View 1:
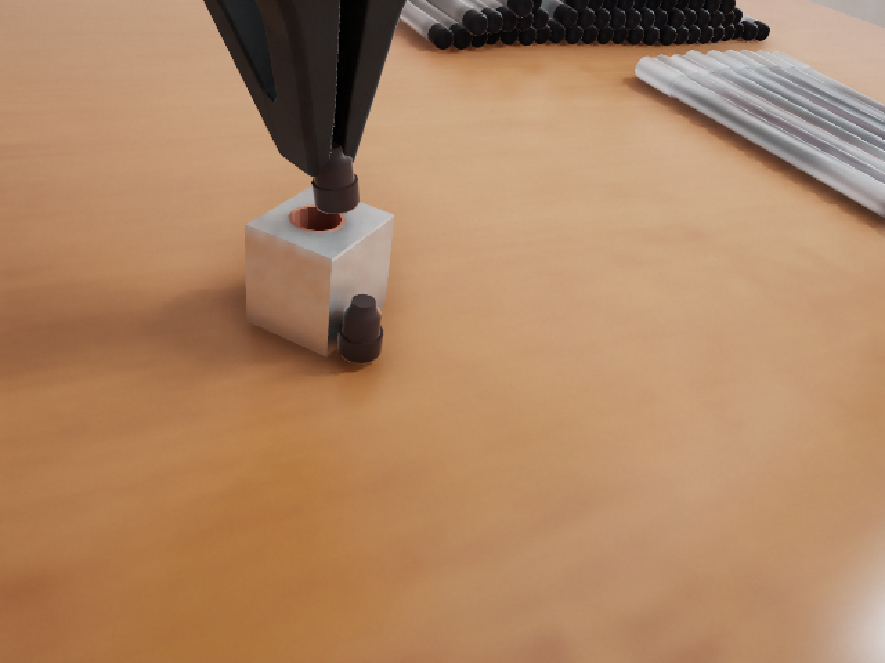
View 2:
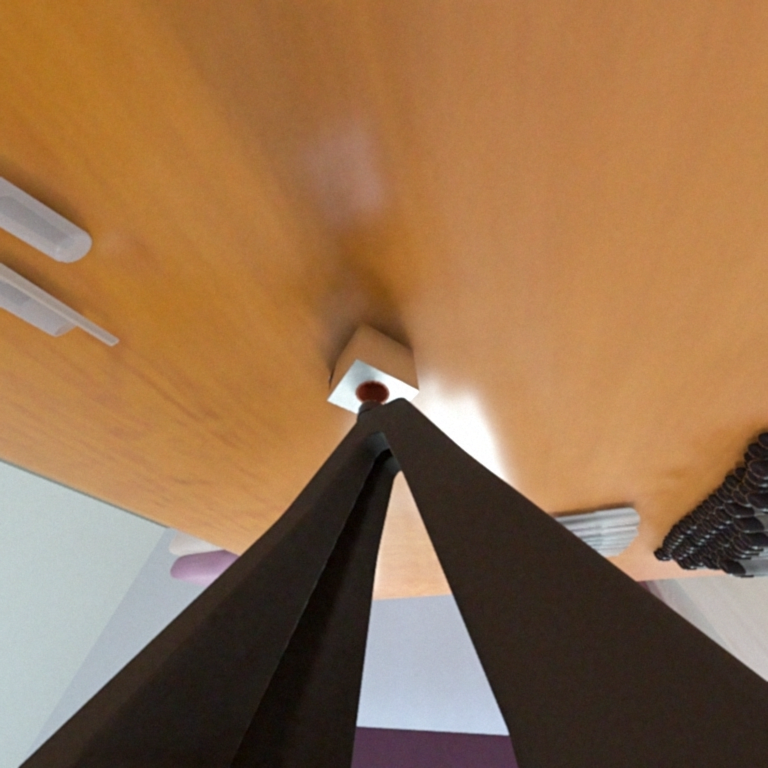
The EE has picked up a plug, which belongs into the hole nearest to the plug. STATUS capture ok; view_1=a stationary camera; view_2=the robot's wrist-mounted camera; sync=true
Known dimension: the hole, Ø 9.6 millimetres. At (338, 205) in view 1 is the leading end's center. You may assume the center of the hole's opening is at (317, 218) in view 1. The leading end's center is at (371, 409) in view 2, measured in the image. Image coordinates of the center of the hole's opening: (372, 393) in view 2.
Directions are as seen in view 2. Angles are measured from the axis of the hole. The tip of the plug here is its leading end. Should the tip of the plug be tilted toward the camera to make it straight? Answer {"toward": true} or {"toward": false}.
{"toward": true}
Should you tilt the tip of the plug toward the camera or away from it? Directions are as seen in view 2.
toward
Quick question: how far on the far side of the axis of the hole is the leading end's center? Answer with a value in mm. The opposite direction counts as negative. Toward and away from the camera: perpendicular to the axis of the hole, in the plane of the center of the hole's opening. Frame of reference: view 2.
4
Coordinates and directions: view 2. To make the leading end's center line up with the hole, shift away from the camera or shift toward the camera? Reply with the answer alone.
Toward
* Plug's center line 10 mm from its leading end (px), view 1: (331, 159)
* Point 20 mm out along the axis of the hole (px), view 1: (321, 123)
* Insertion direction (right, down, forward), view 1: [-0.13, 0.80, 0.59]
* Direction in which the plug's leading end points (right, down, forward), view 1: [0.04, 0.79, 0.61]
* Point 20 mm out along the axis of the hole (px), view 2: (369, 445)
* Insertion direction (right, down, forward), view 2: [0.00, -0.65, 0.76]
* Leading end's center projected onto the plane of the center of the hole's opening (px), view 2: (372, 402)
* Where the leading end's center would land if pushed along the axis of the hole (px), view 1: (337, 220)
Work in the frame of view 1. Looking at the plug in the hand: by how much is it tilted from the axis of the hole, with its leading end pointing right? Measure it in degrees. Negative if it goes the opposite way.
10
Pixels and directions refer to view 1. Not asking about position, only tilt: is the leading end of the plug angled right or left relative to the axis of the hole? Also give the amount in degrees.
10° right
